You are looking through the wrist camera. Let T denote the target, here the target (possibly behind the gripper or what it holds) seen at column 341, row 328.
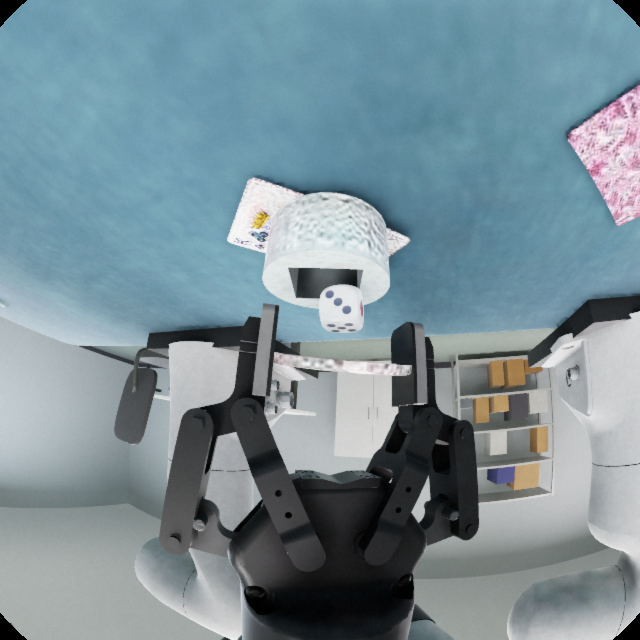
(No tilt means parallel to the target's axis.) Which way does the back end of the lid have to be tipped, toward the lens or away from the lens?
Toward the lens

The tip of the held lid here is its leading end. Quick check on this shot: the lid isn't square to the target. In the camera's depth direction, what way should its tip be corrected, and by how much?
Away from the camera, 13°

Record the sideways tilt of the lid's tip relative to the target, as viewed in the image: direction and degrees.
Right, 4°

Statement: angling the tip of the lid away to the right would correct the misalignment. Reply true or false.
false

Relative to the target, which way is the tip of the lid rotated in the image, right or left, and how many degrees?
Right, 4 degrees
